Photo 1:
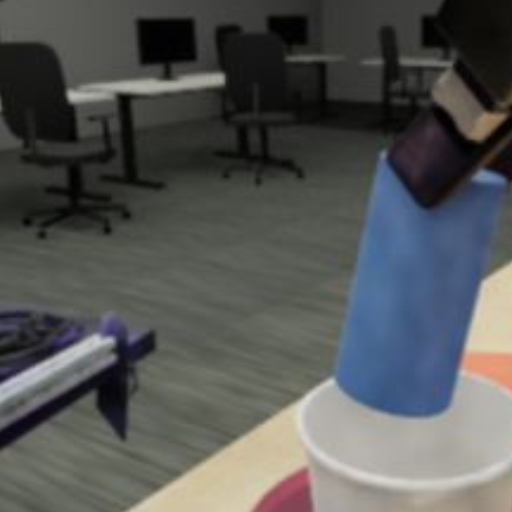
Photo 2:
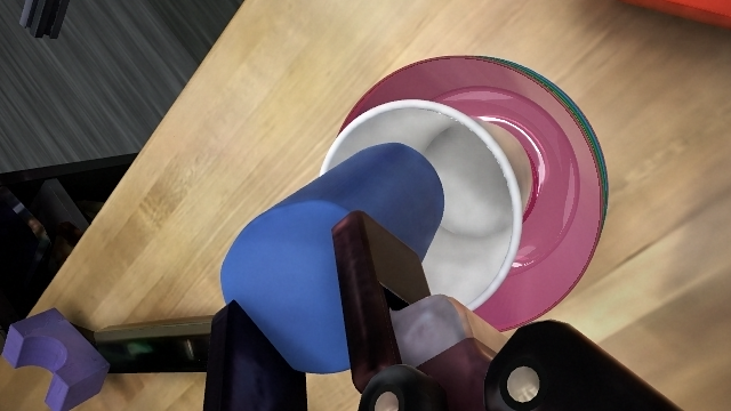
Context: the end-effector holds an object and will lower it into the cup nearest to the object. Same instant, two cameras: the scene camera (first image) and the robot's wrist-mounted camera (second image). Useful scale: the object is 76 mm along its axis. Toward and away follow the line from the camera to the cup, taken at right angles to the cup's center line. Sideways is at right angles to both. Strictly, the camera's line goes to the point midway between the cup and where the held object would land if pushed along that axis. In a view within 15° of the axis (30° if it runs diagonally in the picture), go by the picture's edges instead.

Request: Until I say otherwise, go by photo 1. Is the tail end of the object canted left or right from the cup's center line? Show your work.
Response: Leading end at [392, 387]
50 mm back along its center line: [427, 245]
If it were straight, that would be at [394, 241]
The difference has a component of 33.9 px right
At about 3.2 px/mm, that's 33.9 / 3.2 = 10.6 mm
Its tail end leans asin(10.6 / 50) = 12° that way, so its leading end points left
Answer: Right

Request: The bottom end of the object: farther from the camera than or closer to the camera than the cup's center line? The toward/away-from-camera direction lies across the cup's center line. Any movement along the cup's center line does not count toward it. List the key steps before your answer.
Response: Photo 1: leading end at [392, 387], cup at [413, 415]
Photo 2: leading end at [386, 199], cup at [407, 217]
Let g be the gap along the axis, d the offset away from photo 1's camera, and s the offset to the right in photo 1
s ≈ -7.0 mm
In photo 1 it looks 8.6 mm out along the axis: 0.89 g + 0.46 d + 0.01 s = 8.6
In photo 2 it looks 3.0 mm out along the axis: 0.43 g - 0.7 d - 0.57 s = 3.0
Solving: g = 6.8 mm, d = 5.6 mm
Answer: Farther

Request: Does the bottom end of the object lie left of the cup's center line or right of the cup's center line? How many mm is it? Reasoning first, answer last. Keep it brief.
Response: Leading end at [392, 387], cup at [413, 415]
Gap along the axis ≈ 6.8 mm
Pushed straight in, it lands at [392, 406]
Its miss has a component of 21.3 px left
Scale that way ≈ 3.04 px/mm
Offset = 21.3 / 3.04 = 7.0 mm
Answer: 7.0 mm left

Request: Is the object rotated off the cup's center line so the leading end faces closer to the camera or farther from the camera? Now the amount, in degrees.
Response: 1 deg closer
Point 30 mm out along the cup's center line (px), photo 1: [415, 329]
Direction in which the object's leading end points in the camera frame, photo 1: [-0.21, 0.94, 0.27]
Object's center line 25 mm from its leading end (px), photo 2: [369, 220]
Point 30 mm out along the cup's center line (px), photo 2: [370, 239]
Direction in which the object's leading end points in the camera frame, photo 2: [0.24, -0.26, 0.94]
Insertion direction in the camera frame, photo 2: [0.44, -0.19, 0.88]
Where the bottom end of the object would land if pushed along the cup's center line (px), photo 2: [394, 195]

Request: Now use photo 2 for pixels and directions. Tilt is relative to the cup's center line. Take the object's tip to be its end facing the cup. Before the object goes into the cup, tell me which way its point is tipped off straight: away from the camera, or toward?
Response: Away

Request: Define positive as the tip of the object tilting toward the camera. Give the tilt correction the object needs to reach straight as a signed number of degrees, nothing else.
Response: 9
